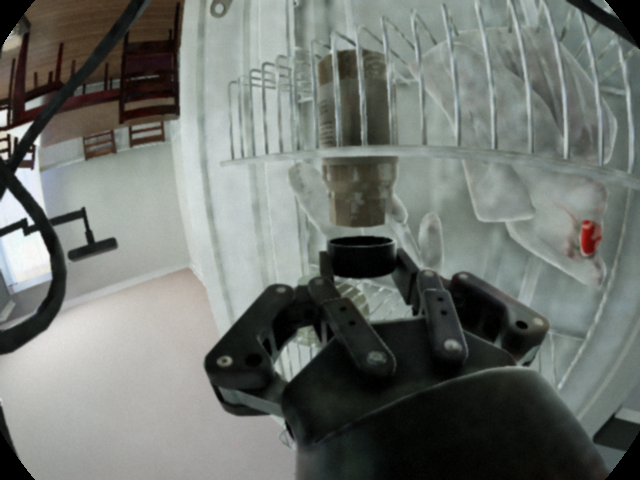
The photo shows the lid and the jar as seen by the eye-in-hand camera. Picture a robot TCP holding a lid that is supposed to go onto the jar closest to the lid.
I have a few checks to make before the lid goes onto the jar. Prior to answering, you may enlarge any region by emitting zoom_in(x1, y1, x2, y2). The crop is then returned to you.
zoom_in(290, 180, 420, 310)
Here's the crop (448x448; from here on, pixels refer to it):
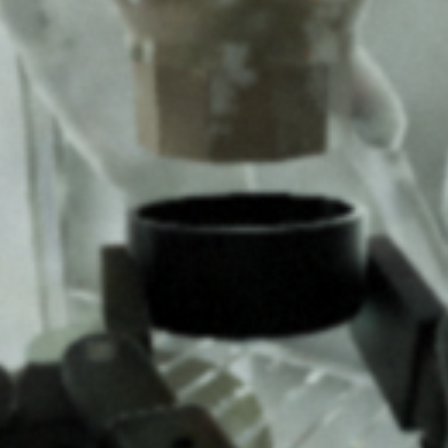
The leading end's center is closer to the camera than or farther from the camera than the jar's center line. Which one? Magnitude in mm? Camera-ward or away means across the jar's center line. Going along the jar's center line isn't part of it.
Unclear from this view: somewhere between 7.0 mm closer and 4.0 mm farther. I'd look again from closer, or from another side.
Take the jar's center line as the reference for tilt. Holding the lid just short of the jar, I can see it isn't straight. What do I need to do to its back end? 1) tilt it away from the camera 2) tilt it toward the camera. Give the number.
1
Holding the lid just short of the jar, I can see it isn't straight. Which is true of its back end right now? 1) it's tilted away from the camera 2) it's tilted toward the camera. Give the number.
2
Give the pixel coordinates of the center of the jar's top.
(244, 135)
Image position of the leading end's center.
(245, 209)
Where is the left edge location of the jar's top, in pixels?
(137, 136)
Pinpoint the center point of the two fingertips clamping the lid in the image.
(239, 284)
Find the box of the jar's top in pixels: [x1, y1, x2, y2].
[139, 111, 349, 165]
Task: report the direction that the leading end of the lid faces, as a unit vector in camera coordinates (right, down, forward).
[-0.04, -0.99, -0.15]
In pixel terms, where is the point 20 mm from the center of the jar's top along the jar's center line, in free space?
(245, 237)
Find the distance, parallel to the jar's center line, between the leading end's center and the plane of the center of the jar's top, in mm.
13.4 mm
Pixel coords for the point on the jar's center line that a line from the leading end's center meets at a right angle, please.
(245, 204)
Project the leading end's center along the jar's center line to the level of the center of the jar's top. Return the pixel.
(244, 138)
